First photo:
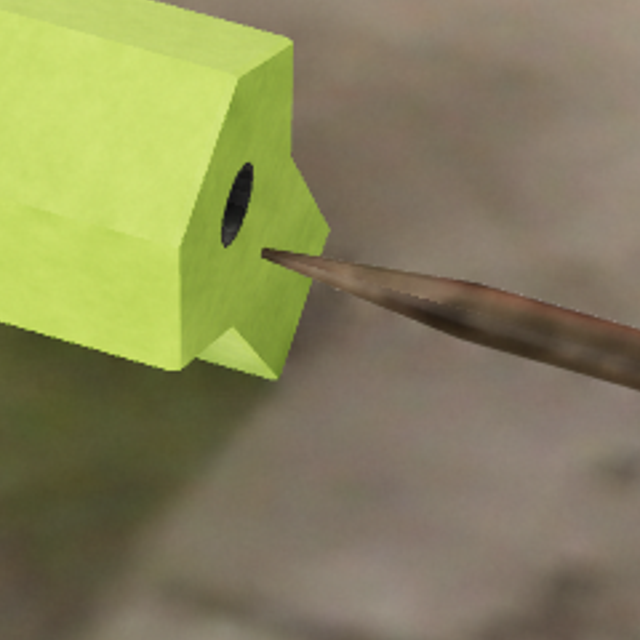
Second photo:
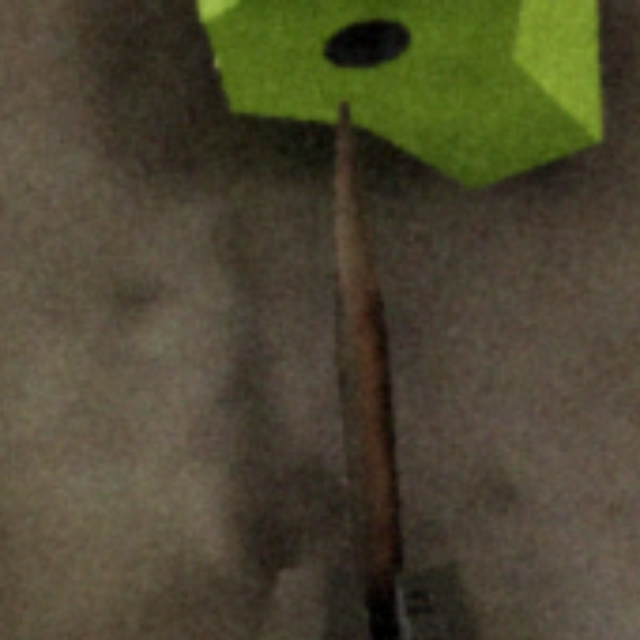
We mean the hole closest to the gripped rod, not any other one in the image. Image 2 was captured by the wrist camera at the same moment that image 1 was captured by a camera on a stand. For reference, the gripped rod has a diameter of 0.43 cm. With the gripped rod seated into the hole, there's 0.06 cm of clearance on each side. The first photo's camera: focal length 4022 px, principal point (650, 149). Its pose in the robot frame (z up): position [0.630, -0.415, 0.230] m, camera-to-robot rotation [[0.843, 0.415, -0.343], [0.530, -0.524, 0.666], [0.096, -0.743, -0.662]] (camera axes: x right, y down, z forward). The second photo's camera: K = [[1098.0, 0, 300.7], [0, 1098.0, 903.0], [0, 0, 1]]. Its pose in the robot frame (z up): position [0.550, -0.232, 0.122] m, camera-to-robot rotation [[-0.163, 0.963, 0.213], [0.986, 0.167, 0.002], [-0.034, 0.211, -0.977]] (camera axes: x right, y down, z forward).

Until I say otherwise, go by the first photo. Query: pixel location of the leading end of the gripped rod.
(262, 252)
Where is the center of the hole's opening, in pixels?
(237, 204)
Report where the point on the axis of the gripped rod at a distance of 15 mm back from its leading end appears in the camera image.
(455, 307)
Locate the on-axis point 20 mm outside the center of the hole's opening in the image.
(496, 277)
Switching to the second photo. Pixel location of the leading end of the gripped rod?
(343, 104)
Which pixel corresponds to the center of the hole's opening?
(367, 45)
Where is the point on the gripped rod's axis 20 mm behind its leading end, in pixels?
(364, 384)
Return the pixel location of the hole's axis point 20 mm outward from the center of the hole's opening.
(389, 336)
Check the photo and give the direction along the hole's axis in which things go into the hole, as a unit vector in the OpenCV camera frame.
[-0.10, -0.97, -0.21]
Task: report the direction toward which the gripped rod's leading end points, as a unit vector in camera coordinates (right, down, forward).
[-0.09, -0.98, -0.20]
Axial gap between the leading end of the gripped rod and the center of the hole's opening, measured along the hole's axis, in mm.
2.8 mm
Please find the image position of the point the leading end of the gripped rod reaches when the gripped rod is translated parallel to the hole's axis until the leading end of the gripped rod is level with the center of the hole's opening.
(339, 63)
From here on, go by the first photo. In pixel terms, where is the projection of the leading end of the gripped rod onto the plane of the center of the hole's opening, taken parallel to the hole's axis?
(226, 242)
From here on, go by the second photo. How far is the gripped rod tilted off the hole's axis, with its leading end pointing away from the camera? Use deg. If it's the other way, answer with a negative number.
1
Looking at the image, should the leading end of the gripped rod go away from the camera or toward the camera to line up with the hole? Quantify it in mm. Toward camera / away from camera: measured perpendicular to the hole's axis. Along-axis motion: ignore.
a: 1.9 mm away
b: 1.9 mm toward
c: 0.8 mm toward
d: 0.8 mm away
b
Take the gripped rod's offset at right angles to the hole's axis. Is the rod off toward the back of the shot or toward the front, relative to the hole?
Toward the back
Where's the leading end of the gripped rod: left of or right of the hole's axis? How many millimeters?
2.1 mm left
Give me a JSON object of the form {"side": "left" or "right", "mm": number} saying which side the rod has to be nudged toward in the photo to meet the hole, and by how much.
{"side": "right", "mm": 2.1}
